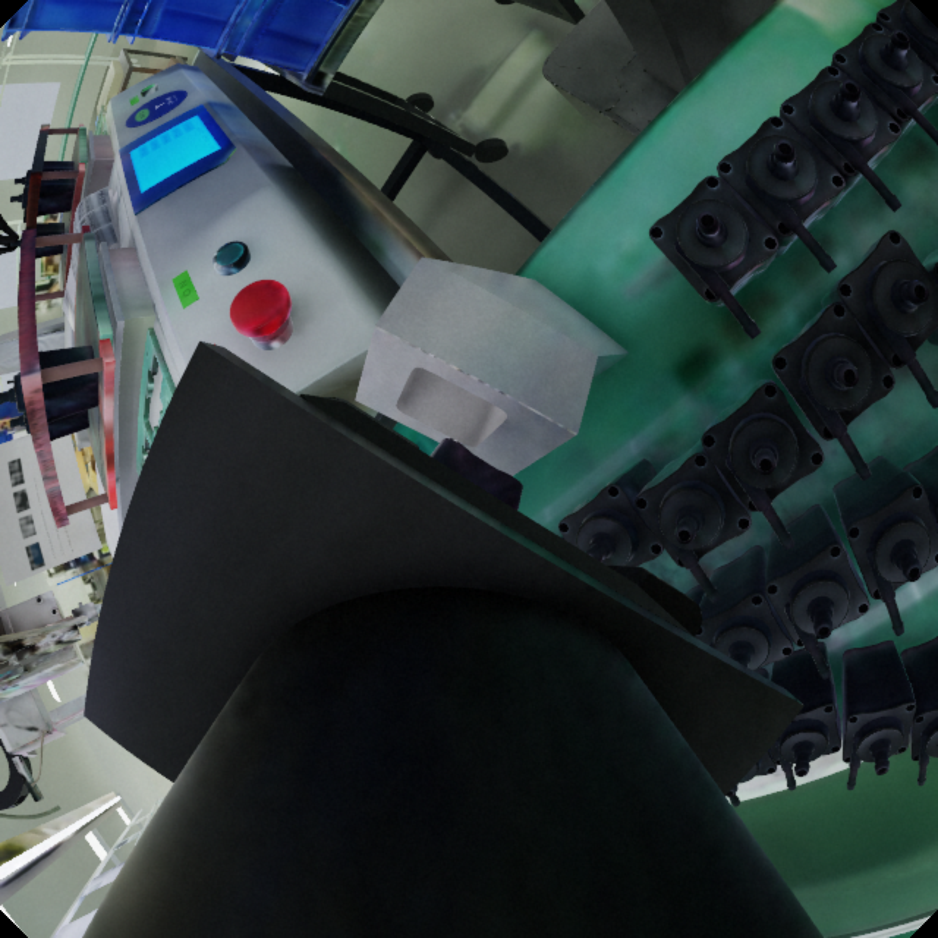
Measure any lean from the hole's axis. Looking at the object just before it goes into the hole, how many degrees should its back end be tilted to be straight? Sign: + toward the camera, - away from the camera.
-25°
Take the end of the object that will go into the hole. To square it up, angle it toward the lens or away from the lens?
Toward the lens
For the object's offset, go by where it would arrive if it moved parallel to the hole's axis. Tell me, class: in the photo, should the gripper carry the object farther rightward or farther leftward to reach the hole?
It should carry it farther leftward.
